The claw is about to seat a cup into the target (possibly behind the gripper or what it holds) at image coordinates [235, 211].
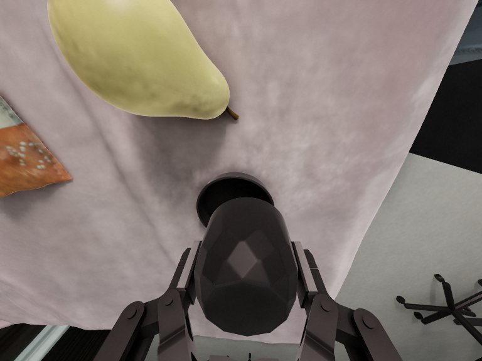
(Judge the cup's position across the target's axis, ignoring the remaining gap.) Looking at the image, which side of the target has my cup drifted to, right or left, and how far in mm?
Right, 13.6 mm

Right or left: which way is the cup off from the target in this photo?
It's off to the right.

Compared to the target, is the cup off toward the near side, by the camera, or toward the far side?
Toward the far side, 8.4 mm.

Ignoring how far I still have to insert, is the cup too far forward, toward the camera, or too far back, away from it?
It's too far back.

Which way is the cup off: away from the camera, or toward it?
away

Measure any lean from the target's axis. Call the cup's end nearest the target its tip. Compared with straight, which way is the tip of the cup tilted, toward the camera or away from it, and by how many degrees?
Away from the camera, 6°

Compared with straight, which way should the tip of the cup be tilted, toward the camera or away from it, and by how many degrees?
Toward the camera, 6°
